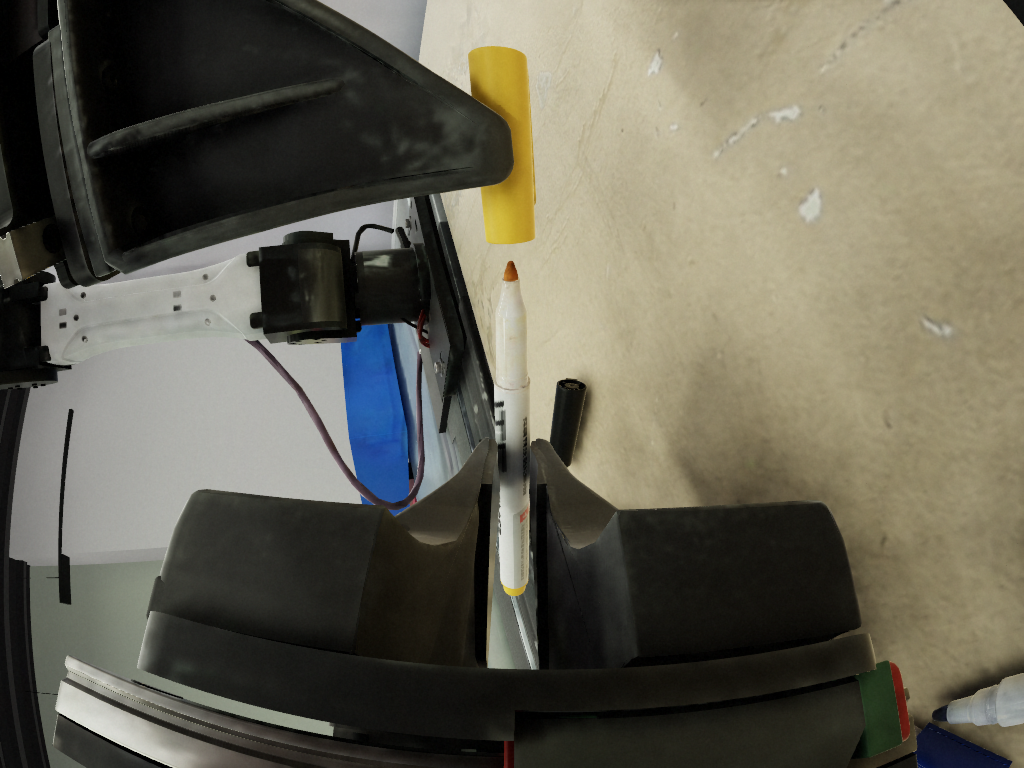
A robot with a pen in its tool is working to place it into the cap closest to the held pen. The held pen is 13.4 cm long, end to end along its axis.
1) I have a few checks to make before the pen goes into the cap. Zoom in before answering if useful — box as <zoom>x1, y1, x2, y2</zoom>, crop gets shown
<zoom>400, 200, 610, 410</zoom>
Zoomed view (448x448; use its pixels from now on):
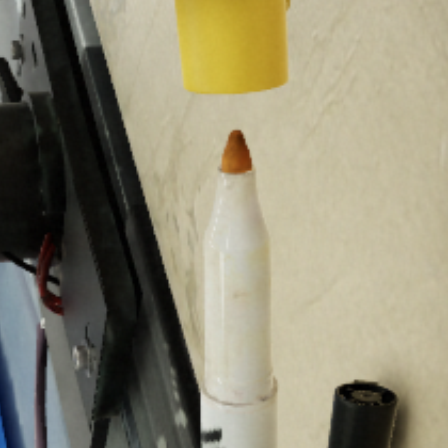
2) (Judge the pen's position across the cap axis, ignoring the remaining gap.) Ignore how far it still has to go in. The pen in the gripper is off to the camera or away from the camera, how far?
Away from the camera, 7.8 mm.
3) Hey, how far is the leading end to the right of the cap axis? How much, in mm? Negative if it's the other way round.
-0.4
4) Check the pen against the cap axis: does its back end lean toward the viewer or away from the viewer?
Away
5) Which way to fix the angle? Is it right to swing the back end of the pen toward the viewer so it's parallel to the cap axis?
Yes
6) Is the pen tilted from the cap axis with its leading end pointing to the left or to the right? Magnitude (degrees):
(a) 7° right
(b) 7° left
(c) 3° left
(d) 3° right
d
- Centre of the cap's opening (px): [236, 83]
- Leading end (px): [236, 130]
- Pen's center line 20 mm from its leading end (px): [238, 288]
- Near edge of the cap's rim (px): [237, 92]
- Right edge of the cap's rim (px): [282, 80]
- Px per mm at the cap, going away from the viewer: 1.9
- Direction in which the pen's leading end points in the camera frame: [-0.01, -0.83, -0.55]
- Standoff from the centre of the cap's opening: 6.9 mm
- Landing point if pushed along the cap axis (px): [231, 69]
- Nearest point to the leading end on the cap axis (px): [241, 148]
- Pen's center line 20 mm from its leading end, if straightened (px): [248, 295]
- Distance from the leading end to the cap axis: 7.9 mm
